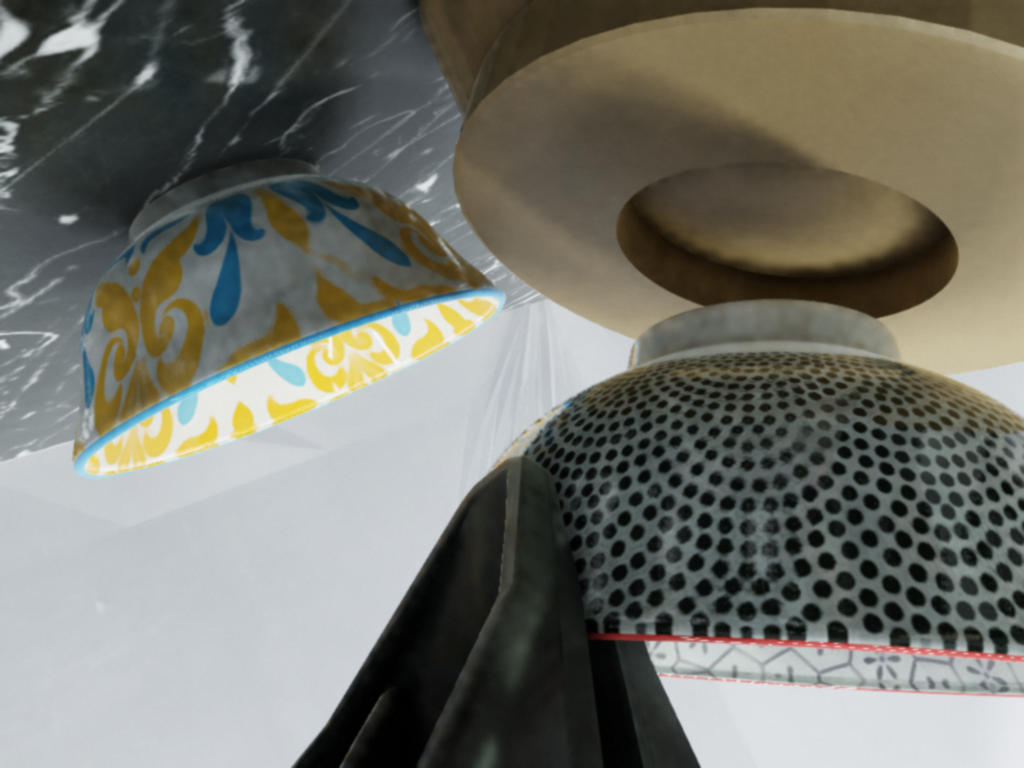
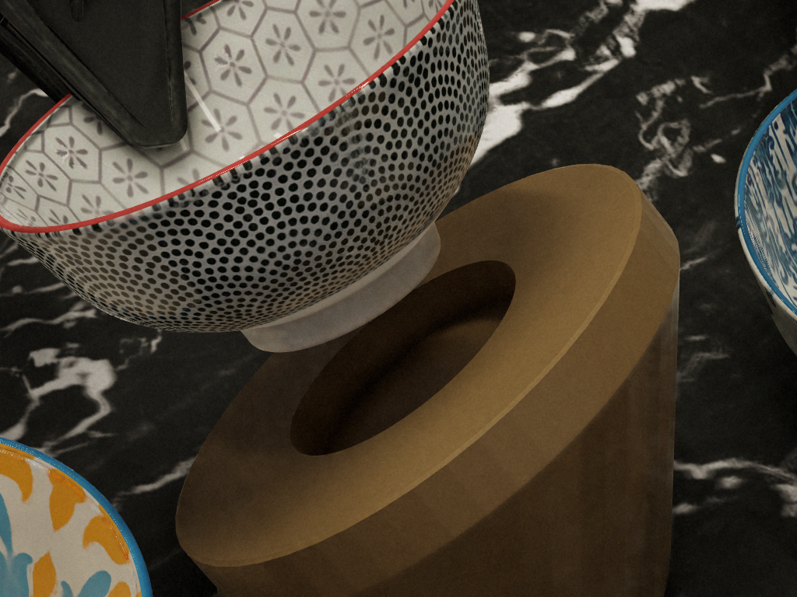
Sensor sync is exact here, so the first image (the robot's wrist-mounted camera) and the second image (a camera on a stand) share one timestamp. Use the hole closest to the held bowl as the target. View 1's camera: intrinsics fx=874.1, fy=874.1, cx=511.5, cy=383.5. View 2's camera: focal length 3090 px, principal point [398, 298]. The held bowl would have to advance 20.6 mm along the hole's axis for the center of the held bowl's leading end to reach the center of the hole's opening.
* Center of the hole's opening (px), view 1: [776, 255]
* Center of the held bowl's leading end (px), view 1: [758, 352]
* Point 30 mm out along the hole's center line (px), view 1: [751, 398]
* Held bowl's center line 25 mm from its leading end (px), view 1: [762, 480]
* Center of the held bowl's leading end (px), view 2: [345, 290]
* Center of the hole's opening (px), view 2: [401, 356]
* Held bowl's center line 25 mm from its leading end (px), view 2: [294, 199]
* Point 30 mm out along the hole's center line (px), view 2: [320, 259]
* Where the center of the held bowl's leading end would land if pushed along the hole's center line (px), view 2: [400, 357]
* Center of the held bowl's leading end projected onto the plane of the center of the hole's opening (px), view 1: [775, 256]

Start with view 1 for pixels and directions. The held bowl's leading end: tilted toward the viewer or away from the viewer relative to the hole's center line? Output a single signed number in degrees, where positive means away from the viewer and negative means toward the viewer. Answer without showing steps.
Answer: 1

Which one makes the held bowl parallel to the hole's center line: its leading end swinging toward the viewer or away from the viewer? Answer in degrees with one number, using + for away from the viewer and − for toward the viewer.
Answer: -1

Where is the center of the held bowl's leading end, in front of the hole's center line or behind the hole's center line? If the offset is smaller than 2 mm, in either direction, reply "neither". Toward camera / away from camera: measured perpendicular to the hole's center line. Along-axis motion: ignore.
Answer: neither

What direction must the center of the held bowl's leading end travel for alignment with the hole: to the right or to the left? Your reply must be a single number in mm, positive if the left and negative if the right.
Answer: 0

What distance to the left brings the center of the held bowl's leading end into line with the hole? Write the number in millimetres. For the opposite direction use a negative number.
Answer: 0

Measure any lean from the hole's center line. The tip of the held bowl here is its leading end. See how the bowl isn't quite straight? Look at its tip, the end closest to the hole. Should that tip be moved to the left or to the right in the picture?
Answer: Right

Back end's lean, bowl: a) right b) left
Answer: a
